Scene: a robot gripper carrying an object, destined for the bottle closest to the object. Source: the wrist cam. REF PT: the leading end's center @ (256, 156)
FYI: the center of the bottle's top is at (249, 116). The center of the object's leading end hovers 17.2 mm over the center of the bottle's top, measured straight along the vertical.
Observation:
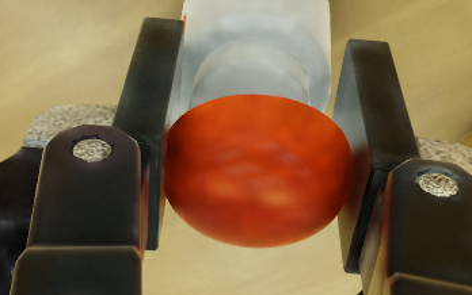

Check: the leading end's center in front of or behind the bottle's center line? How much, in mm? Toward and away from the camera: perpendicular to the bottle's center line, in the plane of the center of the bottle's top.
In front, 2 mm
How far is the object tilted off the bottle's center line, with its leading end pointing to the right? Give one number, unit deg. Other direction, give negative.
0.2
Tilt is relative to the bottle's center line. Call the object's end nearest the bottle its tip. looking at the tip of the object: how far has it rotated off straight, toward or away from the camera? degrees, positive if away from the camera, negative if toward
-20.0°
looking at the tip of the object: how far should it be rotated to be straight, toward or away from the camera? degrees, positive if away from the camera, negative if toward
+20.0°
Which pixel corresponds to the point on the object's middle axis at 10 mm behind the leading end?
(253, 208)
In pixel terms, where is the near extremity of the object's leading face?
(260, 91)
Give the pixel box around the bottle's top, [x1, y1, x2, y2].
[188, 60, 310, 168]
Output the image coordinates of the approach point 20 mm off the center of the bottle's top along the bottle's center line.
(245, 177)
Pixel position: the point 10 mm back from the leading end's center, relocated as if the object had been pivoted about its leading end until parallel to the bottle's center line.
(254, 191)
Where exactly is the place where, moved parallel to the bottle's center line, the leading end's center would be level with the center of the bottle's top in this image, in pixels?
(258, 105)
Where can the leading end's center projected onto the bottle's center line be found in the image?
(245, 167)
